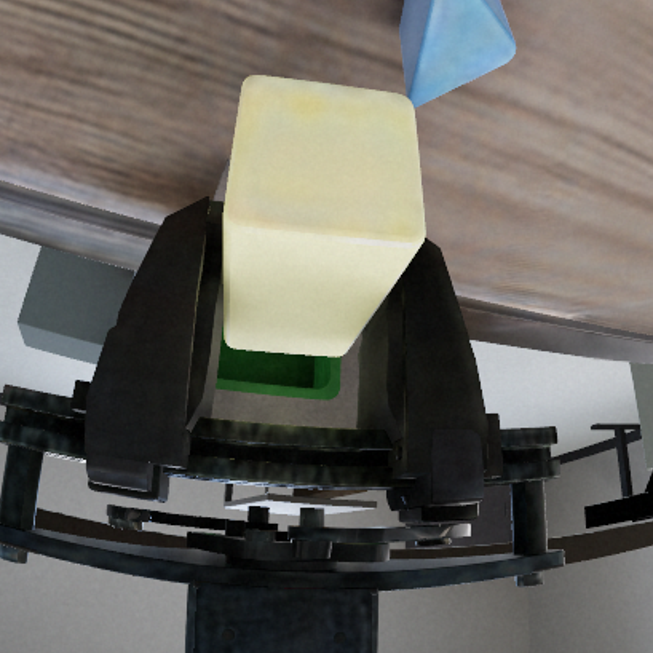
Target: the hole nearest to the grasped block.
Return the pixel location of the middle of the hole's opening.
x=272, y=326

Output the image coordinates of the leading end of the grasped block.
x=288, y=296

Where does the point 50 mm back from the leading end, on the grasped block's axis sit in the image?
x=320, y=187

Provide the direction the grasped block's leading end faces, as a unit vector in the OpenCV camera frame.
[-0.17, 0.52, 0.83]

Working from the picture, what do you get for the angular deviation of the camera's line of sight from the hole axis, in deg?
23 deg

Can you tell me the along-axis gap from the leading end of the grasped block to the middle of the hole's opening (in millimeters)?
22 mm

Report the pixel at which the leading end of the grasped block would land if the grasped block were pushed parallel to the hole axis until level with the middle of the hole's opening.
x=279, y=328

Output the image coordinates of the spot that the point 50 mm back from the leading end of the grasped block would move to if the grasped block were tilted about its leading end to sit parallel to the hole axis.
x=324, y=169

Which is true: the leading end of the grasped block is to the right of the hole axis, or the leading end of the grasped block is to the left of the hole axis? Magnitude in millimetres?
Right, 2 mm

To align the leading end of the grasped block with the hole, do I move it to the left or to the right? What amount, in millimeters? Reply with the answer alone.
Left, 2 mm

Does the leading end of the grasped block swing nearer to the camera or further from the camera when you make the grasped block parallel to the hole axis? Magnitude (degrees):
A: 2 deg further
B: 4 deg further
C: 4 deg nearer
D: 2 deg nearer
C

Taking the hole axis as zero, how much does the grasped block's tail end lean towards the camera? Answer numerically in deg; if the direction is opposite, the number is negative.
4

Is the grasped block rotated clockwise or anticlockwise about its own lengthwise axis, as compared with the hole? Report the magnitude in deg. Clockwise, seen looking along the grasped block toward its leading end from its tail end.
Anticlockwise, 1 deg

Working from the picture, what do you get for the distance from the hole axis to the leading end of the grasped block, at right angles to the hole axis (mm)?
2 mm
